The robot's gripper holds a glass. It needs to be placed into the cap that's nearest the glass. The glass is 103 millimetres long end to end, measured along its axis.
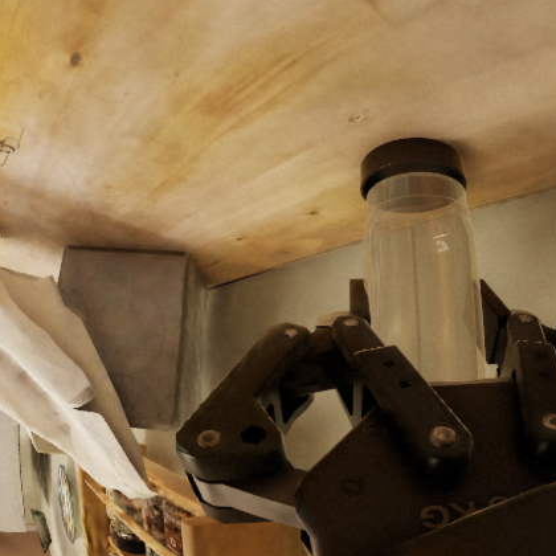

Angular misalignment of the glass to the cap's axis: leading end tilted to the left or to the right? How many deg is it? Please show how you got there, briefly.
Leading end at (416, 198)
50 mm back along its center line: (422, 307)
If it were straight, that would be at (424, 307)
The difference has a component of 1.4 px to the left
At about 2.46 px/mm, that's 1.4 / 2.46 = 0.6 mm
Its back end leans asin(0.6 / 50) = 1° that way, so its leading end points to the right
Final answer: 1° right
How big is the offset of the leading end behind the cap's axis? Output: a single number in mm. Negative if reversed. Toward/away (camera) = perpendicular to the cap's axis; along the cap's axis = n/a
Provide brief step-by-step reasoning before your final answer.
Leading end at (416, 198), cap at (413, 190)
Gap along the axis ≈ 7.7 mm
Pushed straight in, it lands at (414, 183)
Its miss has a component of 6.5 px toward the viewer
Scale that way ≈ 1.07 px/mm
Offset = 6.5 / 1.07 = 6.1 mm
Final answer: -6.1
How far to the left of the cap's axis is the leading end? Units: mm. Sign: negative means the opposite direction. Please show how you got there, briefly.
Leading end at (416, 198), cap at (413, 190)
Gap along the axis ≈ 7.7 mm
Pushed straight in, it lands at (414, 183)
Its miss has a component of 1.4 px to the right
Scale that way ≈ 2.14 px/mm
Offset = 1.4 / 2.14 = 0.7 mm
Final answer: -0.7
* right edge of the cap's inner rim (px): (464, 186)
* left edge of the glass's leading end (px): (366, 201)
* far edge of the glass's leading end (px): (417, 218)
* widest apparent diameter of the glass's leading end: 99 px
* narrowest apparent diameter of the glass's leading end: 47 px
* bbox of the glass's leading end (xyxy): [366, 171, 465, 219]
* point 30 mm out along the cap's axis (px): (418, 249)
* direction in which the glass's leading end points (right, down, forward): [-0.01, -0.96, 0.30]
